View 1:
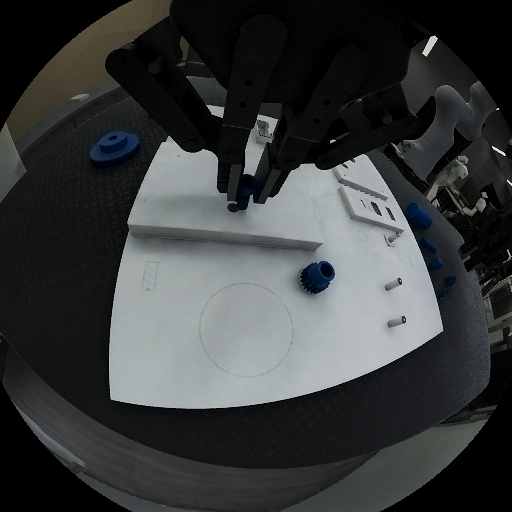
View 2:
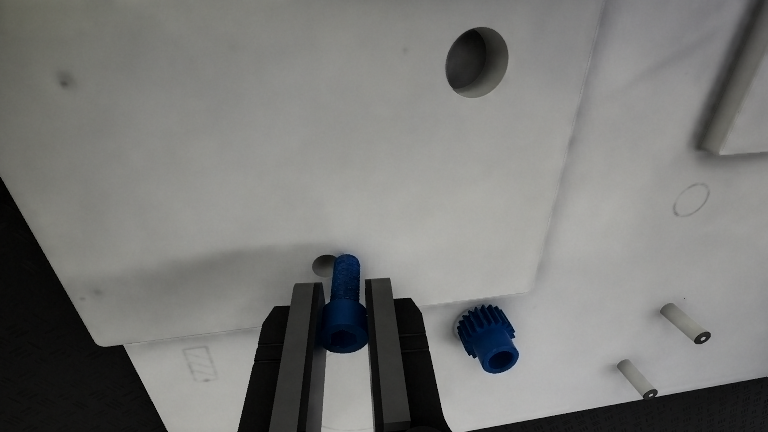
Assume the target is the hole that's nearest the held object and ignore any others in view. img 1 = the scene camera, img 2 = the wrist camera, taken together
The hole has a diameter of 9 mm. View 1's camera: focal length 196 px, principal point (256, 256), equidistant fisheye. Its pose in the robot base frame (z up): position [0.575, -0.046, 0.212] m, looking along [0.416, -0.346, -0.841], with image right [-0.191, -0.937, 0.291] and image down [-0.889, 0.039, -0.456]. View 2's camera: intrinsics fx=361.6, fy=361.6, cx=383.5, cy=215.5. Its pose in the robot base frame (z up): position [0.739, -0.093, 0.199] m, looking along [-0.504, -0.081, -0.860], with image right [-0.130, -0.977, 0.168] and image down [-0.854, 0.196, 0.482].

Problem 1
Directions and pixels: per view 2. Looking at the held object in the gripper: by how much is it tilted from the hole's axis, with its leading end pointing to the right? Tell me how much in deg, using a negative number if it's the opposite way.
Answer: 7
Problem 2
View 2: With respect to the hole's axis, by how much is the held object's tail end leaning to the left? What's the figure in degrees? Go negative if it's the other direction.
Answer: 7
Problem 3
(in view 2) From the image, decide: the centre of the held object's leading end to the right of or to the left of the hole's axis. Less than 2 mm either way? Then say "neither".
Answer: right
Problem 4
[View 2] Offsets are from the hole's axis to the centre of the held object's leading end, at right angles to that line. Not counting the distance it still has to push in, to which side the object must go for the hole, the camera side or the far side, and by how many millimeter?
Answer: To the far side, 1.3 mm.
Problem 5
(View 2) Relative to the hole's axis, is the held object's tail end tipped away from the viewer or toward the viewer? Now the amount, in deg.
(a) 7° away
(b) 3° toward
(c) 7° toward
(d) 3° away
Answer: a
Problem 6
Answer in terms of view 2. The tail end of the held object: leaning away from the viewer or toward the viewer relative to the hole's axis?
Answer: away
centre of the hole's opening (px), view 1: (233, 207)
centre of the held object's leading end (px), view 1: (242, 206)
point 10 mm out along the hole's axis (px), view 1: (236, 198)
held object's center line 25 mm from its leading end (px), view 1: (246, 184)
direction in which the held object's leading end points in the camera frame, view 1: [-0.18, 0.35, 0.92]
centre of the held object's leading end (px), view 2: (347, 263)
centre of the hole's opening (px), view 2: (326, 266)
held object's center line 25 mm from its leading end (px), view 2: (344, 330)
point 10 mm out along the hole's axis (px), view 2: (327, 287)
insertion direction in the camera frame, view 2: [-0.17, -0.48, 0.86]
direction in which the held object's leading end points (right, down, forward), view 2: [-0.05, -0.59, 0.80]
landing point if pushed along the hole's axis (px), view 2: (346, 261)
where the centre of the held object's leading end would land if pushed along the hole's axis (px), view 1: (241, 207)
